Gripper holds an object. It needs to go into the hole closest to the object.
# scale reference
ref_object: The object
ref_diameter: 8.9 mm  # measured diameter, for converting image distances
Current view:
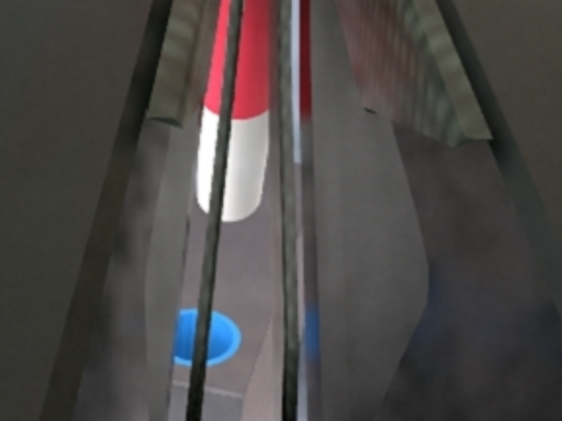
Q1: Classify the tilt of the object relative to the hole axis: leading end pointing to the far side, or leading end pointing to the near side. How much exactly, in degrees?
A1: 21° to the far side
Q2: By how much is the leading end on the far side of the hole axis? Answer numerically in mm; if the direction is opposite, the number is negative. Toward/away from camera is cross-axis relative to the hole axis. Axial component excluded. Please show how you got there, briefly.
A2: Leading end at (228, 199), hole at (196, 336)
Gap along the axis ≈ 23.4 mm
Pushed straight in, it lands at (215, 350)
Its miss has a component of 13.2 px to the near side
Scale that way ≈ 5.0 px/mm
Offset = 13.2 / 5.0 = 2.6 mm
Answer: -2.6
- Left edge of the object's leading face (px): (196, 197)
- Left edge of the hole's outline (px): (160, 334)
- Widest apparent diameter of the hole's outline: 73 px
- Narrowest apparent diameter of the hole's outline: 48 px
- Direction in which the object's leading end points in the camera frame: [-0.11, 0.72, 0.68]
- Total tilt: 21°
